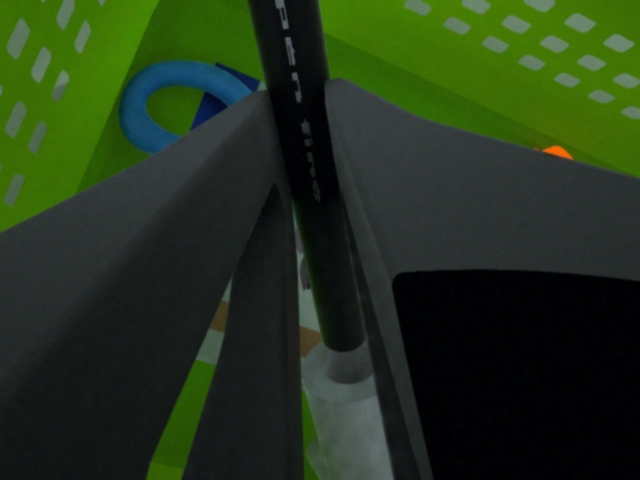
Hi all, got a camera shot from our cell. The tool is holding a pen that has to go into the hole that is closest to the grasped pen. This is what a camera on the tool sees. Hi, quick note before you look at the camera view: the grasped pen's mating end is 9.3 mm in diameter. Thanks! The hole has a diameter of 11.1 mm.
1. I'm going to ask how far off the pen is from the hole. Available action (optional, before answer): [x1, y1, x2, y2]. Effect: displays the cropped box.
[220, 140, 520, 440]
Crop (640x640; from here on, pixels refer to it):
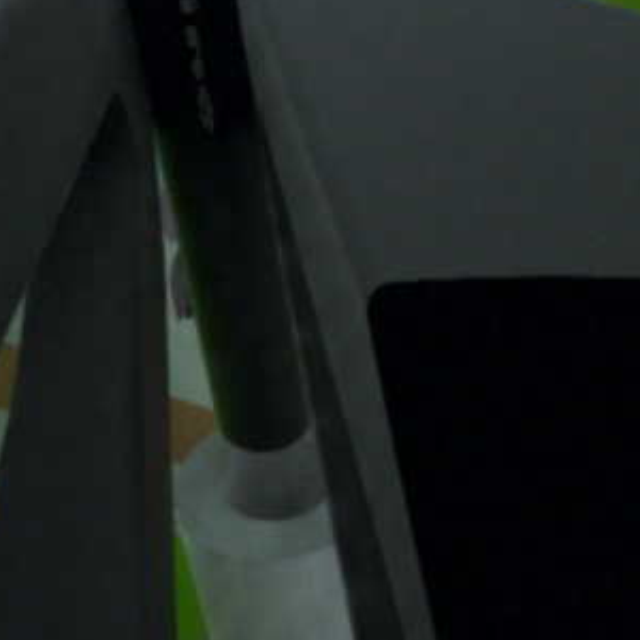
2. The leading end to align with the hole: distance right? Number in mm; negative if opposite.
0.0
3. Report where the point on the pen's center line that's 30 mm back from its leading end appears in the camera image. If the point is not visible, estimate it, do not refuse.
(217, 154)
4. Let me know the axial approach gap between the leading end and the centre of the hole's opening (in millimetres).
5.0 mm
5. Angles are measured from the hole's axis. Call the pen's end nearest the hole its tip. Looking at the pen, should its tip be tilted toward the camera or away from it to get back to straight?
toward
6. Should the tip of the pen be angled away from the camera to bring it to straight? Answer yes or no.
no
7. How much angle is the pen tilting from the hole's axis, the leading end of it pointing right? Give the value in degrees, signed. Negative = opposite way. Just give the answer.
-1
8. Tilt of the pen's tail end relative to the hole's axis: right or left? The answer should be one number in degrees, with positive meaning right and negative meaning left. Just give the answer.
1
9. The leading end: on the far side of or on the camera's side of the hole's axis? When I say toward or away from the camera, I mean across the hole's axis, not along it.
Far side
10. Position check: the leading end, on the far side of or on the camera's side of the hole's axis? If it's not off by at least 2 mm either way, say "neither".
Far side
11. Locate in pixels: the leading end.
(266, 420)
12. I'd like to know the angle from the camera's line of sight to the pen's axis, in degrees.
44 degrees
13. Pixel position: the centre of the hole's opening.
(278, 477)
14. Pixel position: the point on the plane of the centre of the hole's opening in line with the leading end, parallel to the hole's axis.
(274, 459)
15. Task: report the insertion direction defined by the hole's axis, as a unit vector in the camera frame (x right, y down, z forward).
[0.19, 0.86, 0.47]
